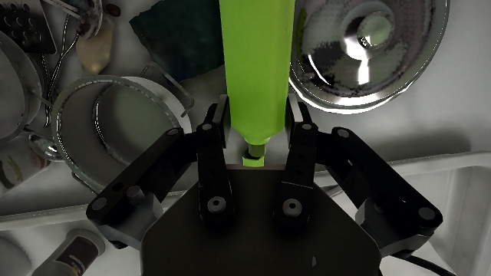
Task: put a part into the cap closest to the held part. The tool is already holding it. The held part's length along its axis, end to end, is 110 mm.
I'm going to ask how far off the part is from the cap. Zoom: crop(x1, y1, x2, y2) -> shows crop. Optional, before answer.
crop(210, 100, 310, 200)
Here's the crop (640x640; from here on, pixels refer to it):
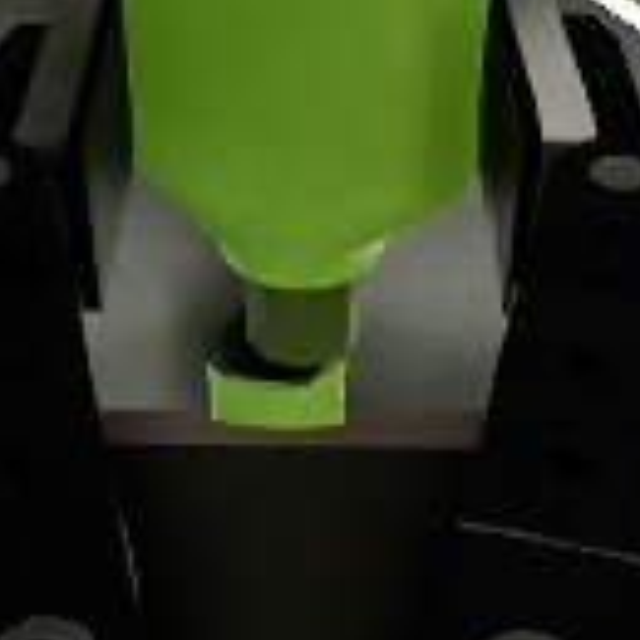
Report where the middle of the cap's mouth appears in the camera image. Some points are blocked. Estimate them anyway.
(276, 342)
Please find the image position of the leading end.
(302, 332)
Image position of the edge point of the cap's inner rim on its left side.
(216, 343)
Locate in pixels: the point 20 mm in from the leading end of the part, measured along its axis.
(301, 204)
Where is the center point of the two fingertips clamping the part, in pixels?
(301, 18)
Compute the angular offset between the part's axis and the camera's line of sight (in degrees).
52
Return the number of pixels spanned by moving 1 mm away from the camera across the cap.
4.7
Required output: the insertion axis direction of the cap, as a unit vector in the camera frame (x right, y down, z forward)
[0.04, 0.82, 0.57]
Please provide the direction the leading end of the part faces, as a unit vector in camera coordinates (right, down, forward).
[0.04, 0.82, 0.57]
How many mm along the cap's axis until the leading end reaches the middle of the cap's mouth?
4 mm
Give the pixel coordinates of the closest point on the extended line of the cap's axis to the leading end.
(275, 317)
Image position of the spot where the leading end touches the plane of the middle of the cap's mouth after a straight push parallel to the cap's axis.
(303, 357)
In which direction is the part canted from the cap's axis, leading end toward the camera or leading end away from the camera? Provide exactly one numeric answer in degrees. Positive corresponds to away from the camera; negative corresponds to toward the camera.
0
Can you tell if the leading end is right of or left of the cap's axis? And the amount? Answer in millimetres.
3 mm right
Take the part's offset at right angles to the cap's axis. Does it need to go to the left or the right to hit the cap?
left
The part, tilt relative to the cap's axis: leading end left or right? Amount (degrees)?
0°
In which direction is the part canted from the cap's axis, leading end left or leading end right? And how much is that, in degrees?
0°
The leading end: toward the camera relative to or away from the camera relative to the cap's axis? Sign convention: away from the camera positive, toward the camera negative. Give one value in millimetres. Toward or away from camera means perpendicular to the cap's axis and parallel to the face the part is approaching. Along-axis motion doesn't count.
-3
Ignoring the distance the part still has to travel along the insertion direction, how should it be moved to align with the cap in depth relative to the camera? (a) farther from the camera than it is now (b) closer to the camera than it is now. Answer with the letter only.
a
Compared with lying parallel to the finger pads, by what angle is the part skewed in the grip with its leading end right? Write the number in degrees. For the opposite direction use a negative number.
0
